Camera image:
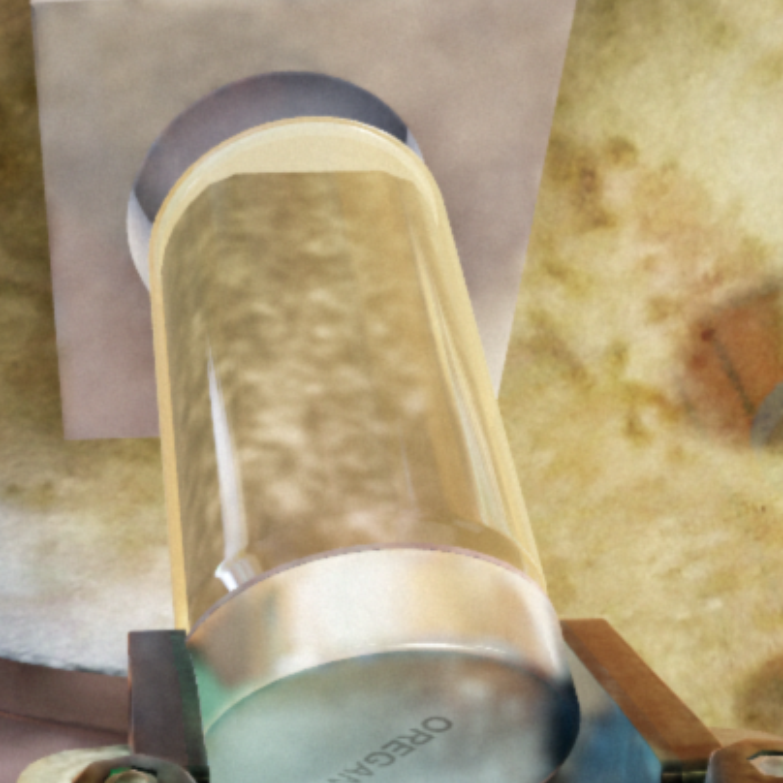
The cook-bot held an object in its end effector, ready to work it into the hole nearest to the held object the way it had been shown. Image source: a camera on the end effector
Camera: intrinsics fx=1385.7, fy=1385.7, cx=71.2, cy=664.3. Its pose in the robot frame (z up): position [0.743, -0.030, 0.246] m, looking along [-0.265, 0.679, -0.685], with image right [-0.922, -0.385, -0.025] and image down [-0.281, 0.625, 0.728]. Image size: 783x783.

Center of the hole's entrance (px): (276, 219)
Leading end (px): (292, 237)
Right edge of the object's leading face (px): (437, 206)
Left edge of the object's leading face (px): (154, 267)
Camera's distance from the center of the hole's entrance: 22.8 cm
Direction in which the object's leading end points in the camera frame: [-0.02, -0.82, 0.57]
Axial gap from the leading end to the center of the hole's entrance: 7.0 mm
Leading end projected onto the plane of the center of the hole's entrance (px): (289, 214)
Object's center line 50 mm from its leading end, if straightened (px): (326, 442)

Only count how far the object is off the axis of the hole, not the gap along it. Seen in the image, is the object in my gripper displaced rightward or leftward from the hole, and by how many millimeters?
Rightward, 2.0 mm

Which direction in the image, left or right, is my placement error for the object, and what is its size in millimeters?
Right, 2.0 mm

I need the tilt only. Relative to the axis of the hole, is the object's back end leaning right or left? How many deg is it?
0°

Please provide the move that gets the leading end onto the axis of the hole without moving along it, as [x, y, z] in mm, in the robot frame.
[1.3, 1.6, 0.0]

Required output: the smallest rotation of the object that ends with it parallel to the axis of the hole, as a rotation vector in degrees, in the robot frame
[7, 5, 0]

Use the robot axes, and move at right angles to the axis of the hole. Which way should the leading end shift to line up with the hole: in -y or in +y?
+y

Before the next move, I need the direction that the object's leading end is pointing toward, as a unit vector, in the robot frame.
[0.09, -0.12, -0.99]

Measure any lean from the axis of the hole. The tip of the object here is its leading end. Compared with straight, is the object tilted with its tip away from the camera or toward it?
It's tilted with its tip toward the camera.

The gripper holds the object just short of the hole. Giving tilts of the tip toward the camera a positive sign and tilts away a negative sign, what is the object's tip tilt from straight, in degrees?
+9°
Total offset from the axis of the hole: 2.1 mm
